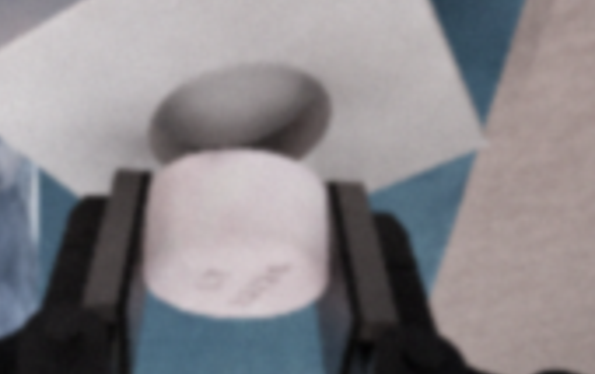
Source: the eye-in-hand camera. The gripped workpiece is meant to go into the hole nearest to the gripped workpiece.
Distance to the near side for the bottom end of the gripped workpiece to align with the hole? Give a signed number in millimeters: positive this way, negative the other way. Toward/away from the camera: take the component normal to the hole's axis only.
2.6
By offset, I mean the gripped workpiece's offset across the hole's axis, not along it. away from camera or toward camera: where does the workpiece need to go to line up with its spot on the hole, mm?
toward camera, 2.6 mm
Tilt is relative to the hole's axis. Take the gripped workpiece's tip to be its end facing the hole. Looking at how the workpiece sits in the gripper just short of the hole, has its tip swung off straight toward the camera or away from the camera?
Its tip has swung 3° toward the camera.
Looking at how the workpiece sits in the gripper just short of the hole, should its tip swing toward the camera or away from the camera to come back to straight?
Its tip should swing 3° away from the camera.
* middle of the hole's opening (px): [239, 129]
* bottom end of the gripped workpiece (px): [236, 197]
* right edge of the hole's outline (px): [331, 109]
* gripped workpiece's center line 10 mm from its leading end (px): [235, 246]
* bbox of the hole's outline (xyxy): [147, 61, 331, 184]
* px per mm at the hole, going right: 5.3
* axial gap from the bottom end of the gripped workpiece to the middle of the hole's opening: 13.6 mm
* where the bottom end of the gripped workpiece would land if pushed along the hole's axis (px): [225, 141]
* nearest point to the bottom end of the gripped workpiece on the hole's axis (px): [252, 186]
